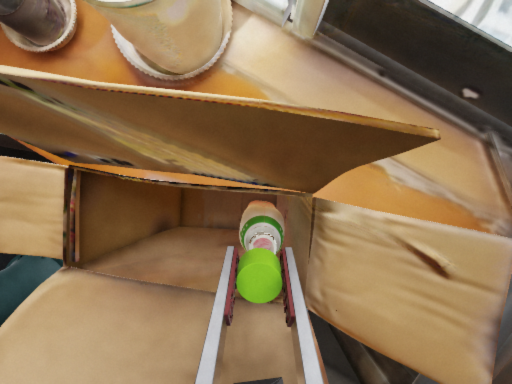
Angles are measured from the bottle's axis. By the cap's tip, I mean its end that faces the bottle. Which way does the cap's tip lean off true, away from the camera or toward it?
Toward
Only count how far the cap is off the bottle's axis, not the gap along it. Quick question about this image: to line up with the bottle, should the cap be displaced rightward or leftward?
It should be displaced rightward.
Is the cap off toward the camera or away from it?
away
